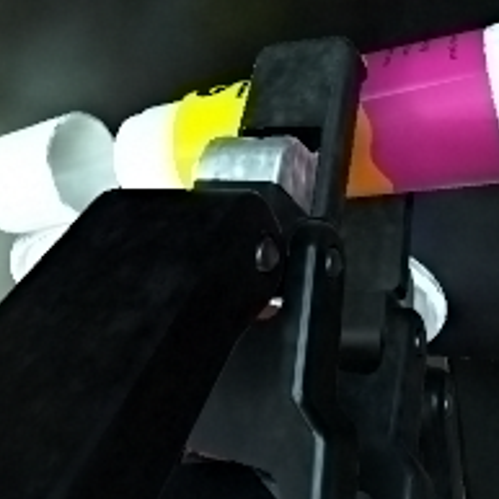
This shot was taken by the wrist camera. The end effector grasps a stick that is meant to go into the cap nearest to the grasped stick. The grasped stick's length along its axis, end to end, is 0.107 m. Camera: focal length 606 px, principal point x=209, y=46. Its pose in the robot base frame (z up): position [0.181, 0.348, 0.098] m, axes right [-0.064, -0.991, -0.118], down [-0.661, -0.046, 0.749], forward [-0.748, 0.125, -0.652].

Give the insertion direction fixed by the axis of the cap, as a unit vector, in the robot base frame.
[-0.49, 0.87, 0.00]
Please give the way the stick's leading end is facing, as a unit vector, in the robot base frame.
[-0.47, 0.88, -0.07]
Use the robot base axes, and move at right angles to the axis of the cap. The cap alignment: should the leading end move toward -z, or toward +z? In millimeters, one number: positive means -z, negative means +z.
2.4
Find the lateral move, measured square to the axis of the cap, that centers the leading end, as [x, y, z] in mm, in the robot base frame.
[1.1, 0.6, -2.4]
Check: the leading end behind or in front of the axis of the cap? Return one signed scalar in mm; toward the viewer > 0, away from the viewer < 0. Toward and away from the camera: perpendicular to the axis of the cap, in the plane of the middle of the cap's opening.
0.5
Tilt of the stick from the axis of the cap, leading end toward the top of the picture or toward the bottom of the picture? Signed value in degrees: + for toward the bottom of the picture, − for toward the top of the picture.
-4
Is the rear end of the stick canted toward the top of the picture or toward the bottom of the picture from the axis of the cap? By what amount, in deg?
down, 4 degrees
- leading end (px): x=142, y=160
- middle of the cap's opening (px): x=87, y=164
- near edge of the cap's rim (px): x=50, y=173
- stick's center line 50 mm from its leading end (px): x=317, y=132
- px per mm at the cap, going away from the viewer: 2.5
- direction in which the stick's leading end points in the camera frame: [-0.83, 0.22, 0.51]
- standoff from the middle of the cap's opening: 19.8 mm
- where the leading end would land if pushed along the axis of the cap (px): x=87, y=173
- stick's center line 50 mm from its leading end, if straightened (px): x=315, y=116
